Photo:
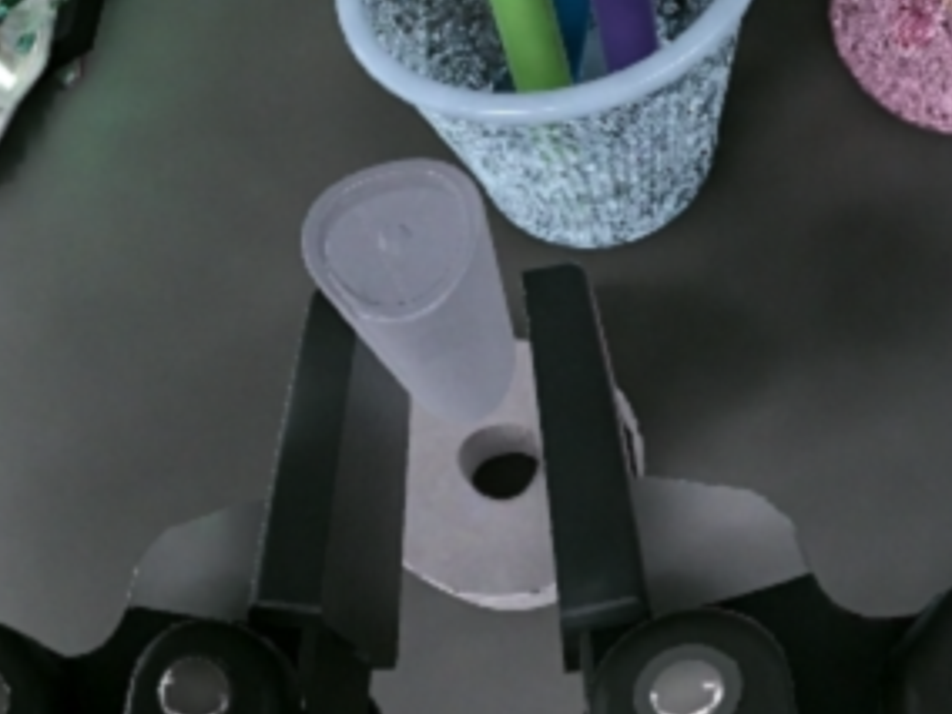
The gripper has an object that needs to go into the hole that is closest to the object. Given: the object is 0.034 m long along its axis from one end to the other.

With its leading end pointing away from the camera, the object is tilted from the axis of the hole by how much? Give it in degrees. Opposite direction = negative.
8
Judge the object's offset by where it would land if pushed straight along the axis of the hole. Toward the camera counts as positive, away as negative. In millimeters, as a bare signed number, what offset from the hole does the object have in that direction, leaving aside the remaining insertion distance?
5
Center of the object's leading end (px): (459,365)
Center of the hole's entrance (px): (499,459)
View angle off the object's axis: 21°
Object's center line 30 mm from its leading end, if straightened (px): (404,215)
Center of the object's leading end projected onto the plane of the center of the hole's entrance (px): (504,480)
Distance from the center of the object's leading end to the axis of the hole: 5 mm
